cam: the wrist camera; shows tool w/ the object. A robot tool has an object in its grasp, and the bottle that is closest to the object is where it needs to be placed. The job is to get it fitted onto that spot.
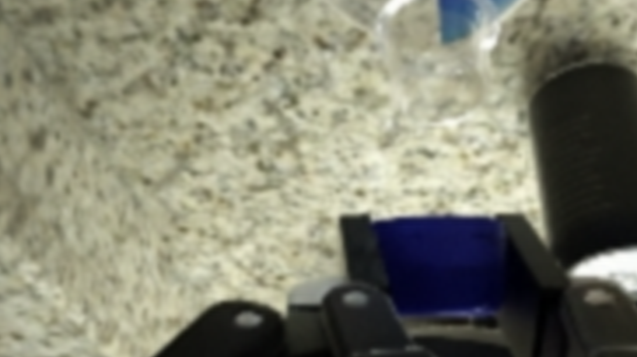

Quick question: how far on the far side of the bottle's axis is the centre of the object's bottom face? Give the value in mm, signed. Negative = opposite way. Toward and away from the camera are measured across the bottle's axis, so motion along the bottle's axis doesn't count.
2
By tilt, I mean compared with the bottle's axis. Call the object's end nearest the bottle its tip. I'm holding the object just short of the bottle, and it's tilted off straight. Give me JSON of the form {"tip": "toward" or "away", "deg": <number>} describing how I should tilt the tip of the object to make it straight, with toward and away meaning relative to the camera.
{"tip": "away", "deg": 26}
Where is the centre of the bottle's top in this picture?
[440, 92]
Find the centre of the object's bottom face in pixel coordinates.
[433, 224]
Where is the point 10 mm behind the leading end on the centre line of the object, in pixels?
[434, 269]
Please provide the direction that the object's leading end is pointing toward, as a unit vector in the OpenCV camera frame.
[0.00, -0.99, 0.12]
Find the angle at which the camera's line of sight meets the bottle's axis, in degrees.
47
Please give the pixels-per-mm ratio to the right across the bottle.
4.2
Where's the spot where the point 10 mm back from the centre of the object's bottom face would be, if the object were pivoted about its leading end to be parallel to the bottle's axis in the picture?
[436, 263]
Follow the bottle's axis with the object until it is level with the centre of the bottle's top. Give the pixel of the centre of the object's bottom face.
[426, 97]
